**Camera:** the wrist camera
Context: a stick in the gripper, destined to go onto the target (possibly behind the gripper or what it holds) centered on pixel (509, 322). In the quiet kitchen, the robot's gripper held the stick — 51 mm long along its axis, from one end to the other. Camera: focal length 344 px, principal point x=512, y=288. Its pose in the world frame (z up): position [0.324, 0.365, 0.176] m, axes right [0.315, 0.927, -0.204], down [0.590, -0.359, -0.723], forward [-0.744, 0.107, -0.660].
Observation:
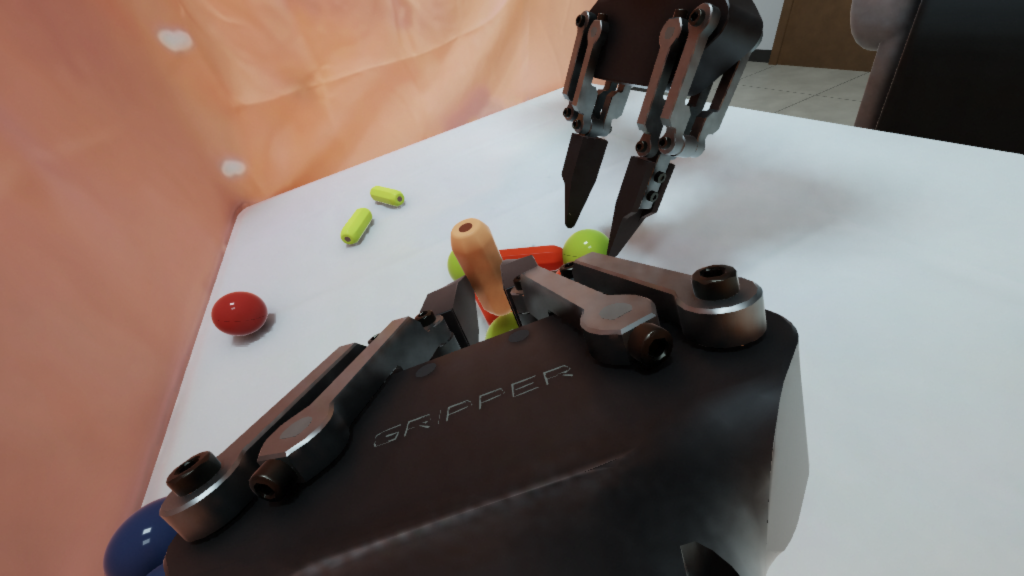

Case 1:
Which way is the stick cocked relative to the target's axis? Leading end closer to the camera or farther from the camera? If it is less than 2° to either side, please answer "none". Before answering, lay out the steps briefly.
If it were straight, the stick would be seen about 46° from end-on
It's seen about 45° from end-on
Its rear end leans 46 - 45 = 1° closer to the camera, so its leading end points farther from the camera
Answer: none
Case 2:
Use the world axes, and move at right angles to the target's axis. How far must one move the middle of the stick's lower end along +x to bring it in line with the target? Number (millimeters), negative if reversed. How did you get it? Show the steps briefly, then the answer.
Move right ≈ 0.6 mm, along [0.09, 1.00, 0.00]
Move farther from the camera ≈ -2.6 mm, along [-1.00, 0.09, 0.00]
x: 0.6 × 0.09 + -2.6 × -1.0 = 2.7 mm
Answer: 2.7
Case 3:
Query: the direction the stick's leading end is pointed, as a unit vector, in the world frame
[-0.02, 0.10, -1.00]
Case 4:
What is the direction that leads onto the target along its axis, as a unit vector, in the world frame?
[0.00, 0.00, -1.00]
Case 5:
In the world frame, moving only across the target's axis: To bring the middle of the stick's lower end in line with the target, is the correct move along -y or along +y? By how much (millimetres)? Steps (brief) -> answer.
Move right ≈ 0.6 mm, along [0.09, 1.00, 0.00]
Move farther from the camera ≈ -2.6 mm, along [-1.00, 0.09, 0.00]
y: 0.6 × 1.0 + -2.6 × 0.09 = 0.4 mm
Answer: 0.4 mm +y
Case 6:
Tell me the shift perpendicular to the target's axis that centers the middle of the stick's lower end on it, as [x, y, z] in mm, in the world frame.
[2.6, 0.3, 0.0]
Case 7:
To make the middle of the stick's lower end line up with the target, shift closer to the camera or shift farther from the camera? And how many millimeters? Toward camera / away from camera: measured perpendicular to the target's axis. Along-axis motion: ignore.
2.6 mm closer
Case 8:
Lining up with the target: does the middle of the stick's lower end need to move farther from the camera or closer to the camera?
closer
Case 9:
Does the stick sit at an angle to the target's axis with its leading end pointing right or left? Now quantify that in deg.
5° right
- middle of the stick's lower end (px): x=503, y=306
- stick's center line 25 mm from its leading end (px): x=486, y=271
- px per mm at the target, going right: 1.9
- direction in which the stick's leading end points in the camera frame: [0.29, 0.67, 0.68]
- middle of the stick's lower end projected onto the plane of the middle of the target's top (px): x=507, y=319
